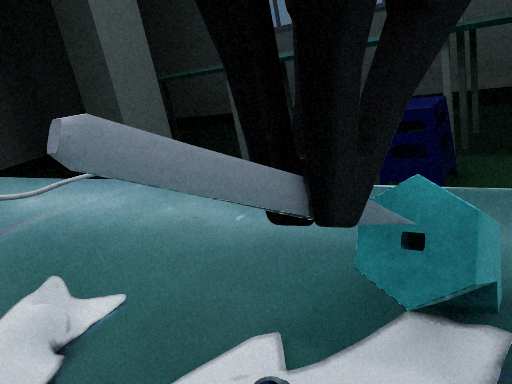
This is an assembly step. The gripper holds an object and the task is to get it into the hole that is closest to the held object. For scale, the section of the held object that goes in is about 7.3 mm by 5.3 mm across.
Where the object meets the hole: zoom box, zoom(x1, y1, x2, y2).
zoom(340, 190, 440, 290)
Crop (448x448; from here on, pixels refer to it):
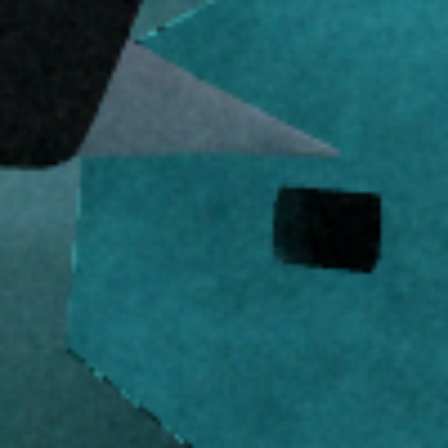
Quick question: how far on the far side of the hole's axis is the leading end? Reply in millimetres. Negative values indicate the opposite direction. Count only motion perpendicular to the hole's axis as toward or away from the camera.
-0.4
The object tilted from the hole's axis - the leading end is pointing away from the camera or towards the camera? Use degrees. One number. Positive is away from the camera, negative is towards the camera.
-2.6
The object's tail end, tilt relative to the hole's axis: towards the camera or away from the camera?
Away
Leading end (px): (296, 151)
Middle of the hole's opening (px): (326, 229)
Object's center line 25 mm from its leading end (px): (153, 116)
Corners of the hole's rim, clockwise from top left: (276, 185), (383, 193), (378, 274), (270, 263)
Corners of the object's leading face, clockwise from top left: (254, 142), (339, 148), (339, 159), (253, 154)
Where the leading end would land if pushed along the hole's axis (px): (345, 164)
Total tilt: 2.6 degrees
